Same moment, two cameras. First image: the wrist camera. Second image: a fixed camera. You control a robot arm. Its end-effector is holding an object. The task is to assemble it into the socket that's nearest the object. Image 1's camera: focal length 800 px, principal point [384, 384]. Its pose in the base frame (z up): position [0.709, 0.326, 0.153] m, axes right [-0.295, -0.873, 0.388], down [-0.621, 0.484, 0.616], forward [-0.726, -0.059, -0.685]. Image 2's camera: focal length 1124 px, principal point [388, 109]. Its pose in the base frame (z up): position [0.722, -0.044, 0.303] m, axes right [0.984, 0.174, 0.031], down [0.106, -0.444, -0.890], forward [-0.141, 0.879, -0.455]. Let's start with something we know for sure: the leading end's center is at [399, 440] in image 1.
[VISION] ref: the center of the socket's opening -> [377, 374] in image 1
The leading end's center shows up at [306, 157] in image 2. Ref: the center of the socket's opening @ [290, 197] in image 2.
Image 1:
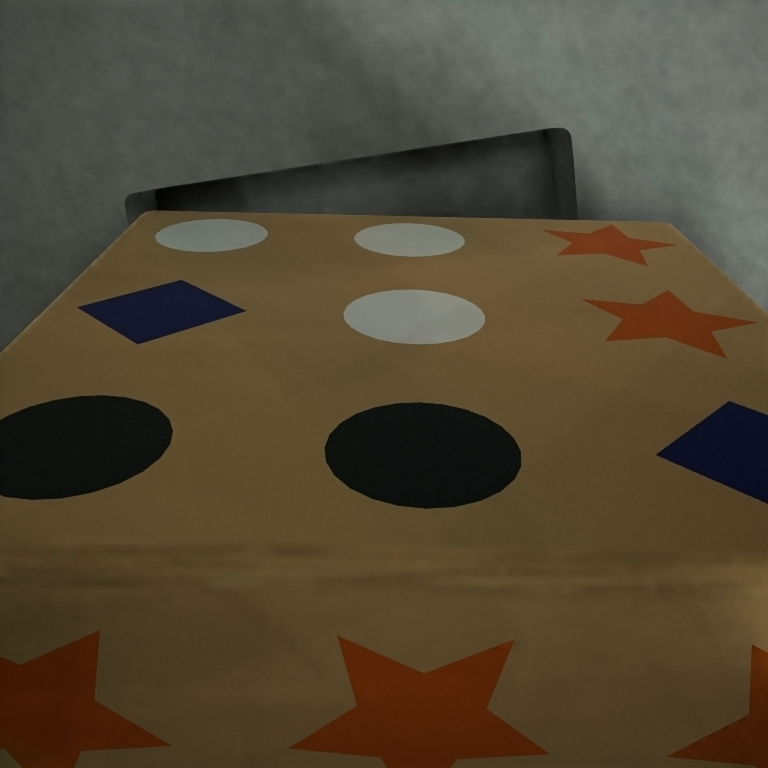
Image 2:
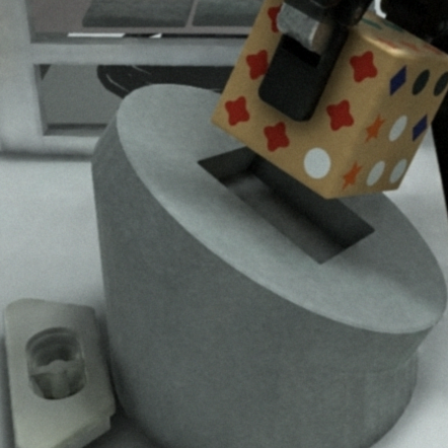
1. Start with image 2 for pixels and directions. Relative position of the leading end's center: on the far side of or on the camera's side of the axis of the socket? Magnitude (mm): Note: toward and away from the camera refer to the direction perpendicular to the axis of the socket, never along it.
Camera's side, 2 mm
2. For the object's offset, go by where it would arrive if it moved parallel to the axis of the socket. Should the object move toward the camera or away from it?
away
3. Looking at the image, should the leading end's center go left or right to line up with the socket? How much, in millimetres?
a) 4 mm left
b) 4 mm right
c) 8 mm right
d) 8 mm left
b
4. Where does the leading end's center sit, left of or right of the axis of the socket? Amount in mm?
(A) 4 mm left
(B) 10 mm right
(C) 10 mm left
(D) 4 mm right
A
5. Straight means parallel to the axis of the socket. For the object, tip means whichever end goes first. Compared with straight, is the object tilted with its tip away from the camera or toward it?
It's tilted with its tip toward the camera.
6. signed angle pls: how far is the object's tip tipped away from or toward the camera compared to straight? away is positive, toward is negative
-4°
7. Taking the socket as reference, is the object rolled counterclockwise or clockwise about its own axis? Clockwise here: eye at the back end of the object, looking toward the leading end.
Clockwise
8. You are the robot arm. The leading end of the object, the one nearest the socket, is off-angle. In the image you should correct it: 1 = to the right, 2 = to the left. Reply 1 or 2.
2
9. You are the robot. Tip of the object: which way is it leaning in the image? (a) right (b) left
a
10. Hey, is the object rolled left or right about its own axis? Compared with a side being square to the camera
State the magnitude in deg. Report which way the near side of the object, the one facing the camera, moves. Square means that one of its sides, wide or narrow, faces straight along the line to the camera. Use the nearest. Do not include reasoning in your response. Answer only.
Left, 26°
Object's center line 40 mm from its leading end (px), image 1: [403, 701]
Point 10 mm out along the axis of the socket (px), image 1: [377, 397]
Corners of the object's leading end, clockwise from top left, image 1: [141, 206], [674, 218], [597, 619], [190, 610]
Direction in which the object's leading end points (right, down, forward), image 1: [0.01, -0.46, 0.89]
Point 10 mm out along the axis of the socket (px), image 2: [304, 178]
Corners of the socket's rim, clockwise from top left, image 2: [195, 161], [265, 140], [376, 230], [320, 265]
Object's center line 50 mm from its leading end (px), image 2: [361, 41]
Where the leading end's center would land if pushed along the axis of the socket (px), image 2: [281, 193]
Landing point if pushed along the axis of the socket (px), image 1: [396, 393]
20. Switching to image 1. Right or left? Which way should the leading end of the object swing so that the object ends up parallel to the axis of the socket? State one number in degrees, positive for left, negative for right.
1
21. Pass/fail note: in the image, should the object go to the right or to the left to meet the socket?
To the left
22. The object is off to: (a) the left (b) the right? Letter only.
b
